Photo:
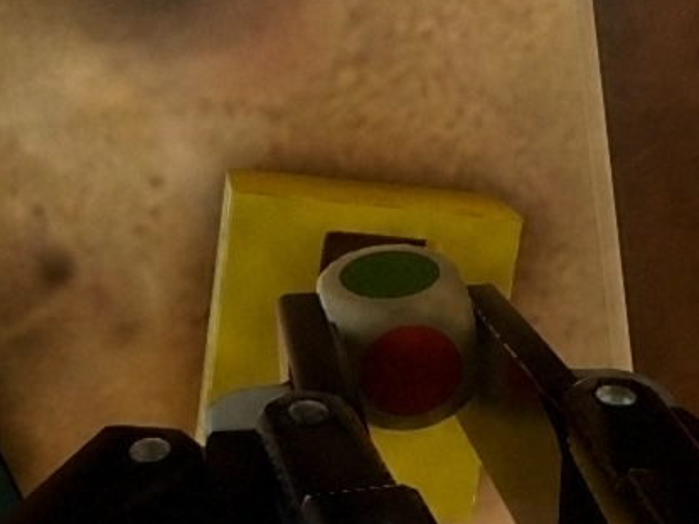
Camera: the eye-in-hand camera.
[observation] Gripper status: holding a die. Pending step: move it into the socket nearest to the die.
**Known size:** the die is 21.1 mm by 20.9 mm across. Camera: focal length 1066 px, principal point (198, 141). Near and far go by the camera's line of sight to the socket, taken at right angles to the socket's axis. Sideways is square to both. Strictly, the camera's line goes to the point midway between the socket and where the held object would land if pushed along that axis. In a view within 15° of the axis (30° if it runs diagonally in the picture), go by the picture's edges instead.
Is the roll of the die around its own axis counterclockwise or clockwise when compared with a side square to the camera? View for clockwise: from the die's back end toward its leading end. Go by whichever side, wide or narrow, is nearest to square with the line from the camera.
clockwise
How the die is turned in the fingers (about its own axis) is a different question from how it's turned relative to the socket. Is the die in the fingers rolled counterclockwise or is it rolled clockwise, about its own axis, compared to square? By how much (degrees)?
6 deg counterclockwise
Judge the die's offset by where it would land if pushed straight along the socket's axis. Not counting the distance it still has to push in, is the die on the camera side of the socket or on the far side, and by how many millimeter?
On the camera side, 7.5 mm.
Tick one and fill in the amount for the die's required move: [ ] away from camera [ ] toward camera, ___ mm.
Away from camera, 7.5 mm
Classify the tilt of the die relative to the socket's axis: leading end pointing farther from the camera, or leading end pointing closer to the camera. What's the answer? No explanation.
closer
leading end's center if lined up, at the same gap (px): (401, 339)
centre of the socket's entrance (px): (376, 293)
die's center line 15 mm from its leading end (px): (400, 348)
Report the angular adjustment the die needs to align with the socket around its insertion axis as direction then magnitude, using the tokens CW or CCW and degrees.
CW 15
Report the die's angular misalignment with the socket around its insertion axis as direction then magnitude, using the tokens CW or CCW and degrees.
CCW 15
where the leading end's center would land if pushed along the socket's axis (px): (357, 259)
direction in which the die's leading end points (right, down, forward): [-0.03, -0.33, 0.94]
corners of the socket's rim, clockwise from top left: (324, 229), (445, 241), (426, 355), (309, 344)
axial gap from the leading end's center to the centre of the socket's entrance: 22.6 mm
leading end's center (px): (381, 301)
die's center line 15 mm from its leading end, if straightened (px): (399, 336)
